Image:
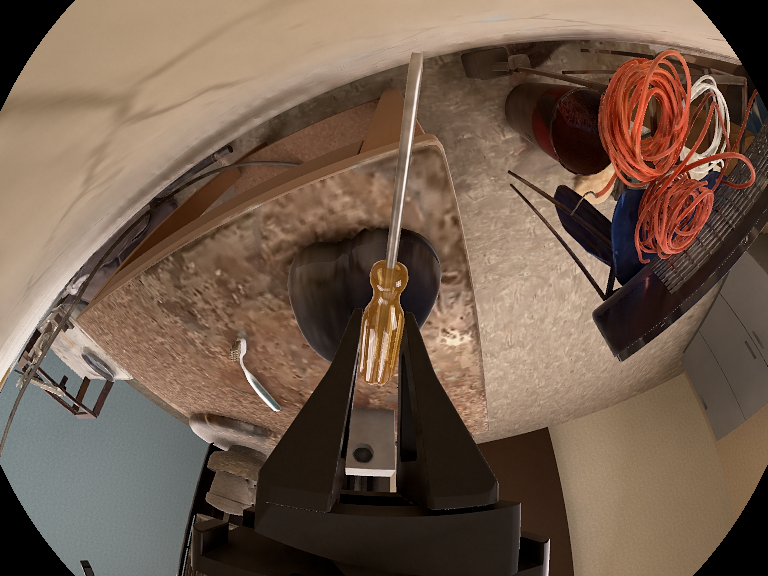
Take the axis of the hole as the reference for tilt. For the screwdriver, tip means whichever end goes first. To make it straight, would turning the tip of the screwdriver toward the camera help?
No
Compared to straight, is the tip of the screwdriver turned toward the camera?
Yes
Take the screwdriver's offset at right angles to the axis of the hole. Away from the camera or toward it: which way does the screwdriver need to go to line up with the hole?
toward
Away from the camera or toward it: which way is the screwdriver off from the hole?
away
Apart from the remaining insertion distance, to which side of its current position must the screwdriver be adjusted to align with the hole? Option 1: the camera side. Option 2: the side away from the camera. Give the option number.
1
